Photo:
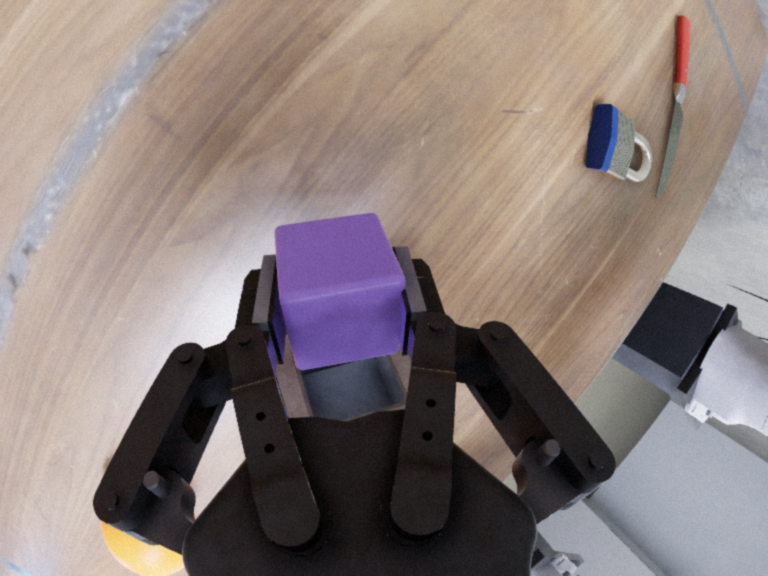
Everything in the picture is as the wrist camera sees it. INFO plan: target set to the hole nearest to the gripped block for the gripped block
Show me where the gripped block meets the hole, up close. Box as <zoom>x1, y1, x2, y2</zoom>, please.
<zoom>230, 140, 560, 470</zoom>
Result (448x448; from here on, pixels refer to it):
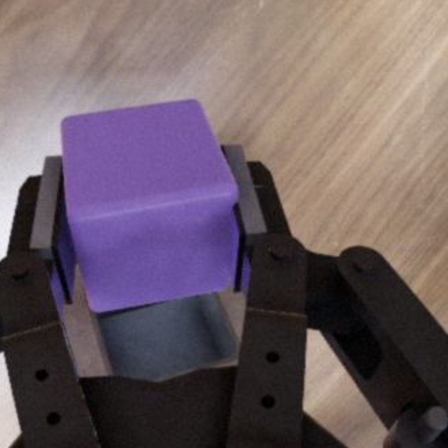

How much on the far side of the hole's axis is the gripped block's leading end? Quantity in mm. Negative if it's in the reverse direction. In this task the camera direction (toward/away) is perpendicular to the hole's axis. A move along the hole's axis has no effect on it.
+8.4

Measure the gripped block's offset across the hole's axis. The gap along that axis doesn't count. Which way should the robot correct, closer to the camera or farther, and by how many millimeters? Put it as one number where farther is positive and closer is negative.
-8.4 mm

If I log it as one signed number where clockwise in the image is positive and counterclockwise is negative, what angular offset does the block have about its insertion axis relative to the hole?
6°

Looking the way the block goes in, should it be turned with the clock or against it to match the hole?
Against it

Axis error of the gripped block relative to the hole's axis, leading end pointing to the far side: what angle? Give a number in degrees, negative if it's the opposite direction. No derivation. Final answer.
-3

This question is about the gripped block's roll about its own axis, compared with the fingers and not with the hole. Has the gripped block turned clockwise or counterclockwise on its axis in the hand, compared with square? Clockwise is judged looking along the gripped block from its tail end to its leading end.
counterclockwise
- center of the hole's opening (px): (160, 319)
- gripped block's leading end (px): (149, 251)
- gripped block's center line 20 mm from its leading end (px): (145, 205)
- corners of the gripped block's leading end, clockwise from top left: (79, 215), (197, 196), (230, 291), (92, 316)
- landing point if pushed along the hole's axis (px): (152, 299)
